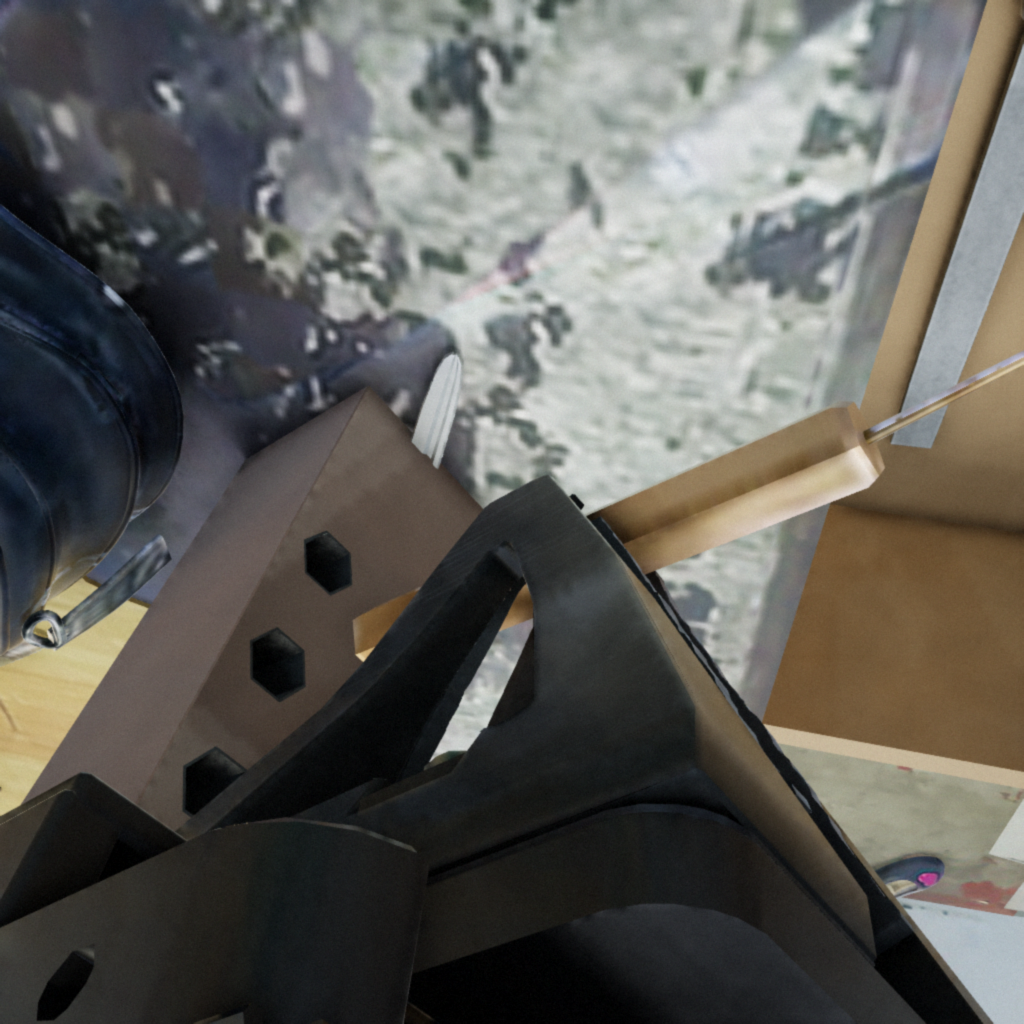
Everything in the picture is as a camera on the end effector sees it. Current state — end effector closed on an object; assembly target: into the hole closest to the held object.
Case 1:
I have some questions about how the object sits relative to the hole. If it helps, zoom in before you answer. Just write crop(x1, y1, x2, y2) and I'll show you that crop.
crop(220, 580, 440, 800)
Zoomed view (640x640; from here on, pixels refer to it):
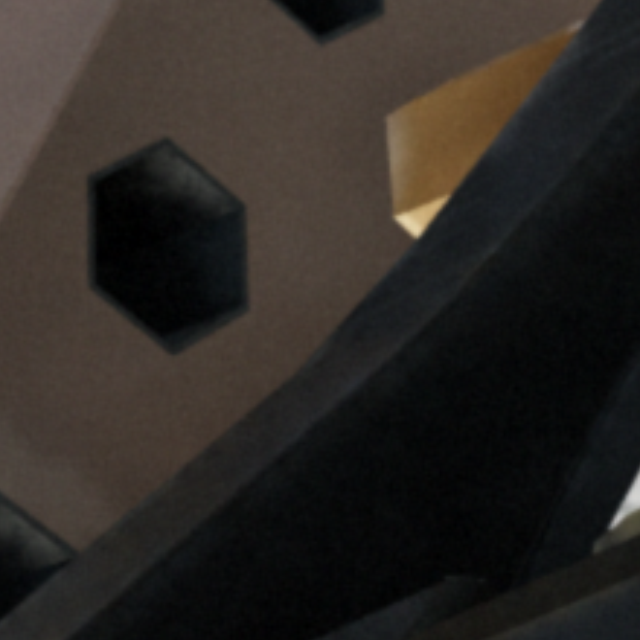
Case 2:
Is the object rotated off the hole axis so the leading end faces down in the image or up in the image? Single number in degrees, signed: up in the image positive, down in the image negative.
-1
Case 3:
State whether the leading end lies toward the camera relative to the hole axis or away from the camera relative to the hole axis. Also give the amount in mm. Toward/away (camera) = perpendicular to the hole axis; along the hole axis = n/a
Toward, 3 mm
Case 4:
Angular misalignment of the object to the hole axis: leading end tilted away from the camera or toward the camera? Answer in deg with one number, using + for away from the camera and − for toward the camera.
-2
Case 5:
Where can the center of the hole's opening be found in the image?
(169,244)
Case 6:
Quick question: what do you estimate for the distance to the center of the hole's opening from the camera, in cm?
17.2 cm
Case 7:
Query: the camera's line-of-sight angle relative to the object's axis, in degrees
49°
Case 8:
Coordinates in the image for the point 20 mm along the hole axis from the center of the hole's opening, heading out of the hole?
(405,148)
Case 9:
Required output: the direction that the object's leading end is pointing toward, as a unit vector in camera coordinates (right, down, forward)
[-0.77, 0.37, 0.52]
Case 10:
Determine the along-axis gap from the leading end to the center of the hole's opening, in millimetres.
25 mm
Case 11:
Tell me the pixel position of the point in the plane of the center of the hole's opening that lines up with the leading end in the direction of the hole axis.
(147,303)
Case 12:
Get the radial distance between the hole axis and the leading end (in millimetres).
4 mm
